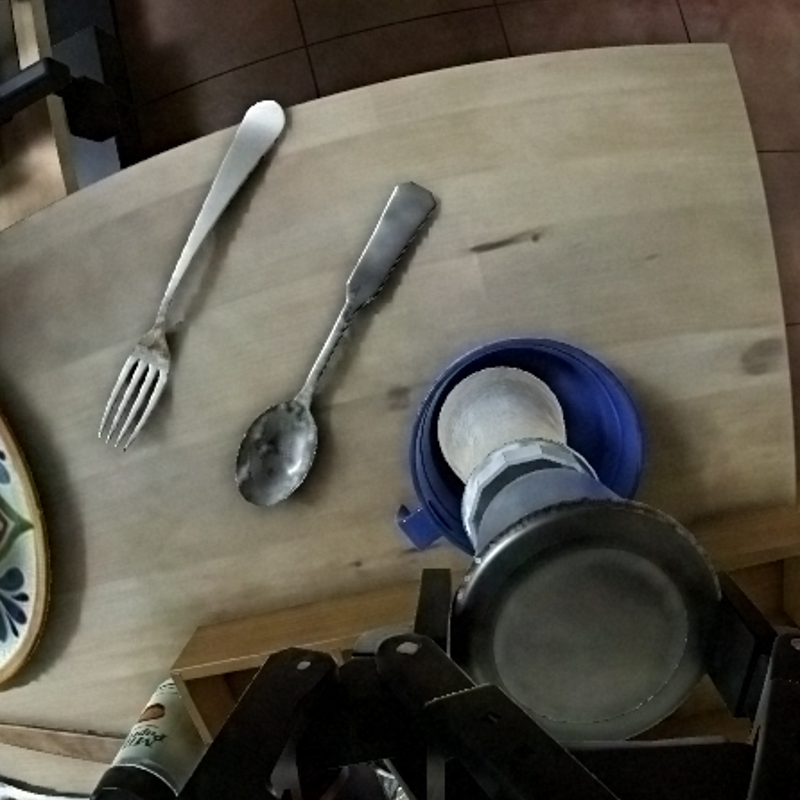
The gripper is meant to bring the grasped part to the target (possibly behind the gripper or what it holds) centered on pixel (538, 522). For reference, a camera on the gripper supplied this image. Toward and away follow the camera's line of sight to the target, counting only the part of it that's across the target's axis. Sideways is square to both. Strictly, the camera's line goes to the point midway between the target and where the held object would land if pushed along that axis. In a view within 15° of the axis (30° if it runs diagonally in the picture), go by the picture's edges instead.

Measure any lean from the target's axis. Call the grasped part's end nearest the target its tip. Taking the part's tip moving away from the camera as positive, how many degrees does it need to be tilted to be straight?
-1.8°
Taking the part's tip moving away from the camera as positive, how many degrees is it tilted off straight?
1.8°
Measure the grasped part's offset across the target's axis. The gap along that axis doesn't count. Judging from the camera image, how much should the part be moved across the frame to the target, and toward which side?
2 mm toward the left
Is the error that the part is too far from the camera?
Yes
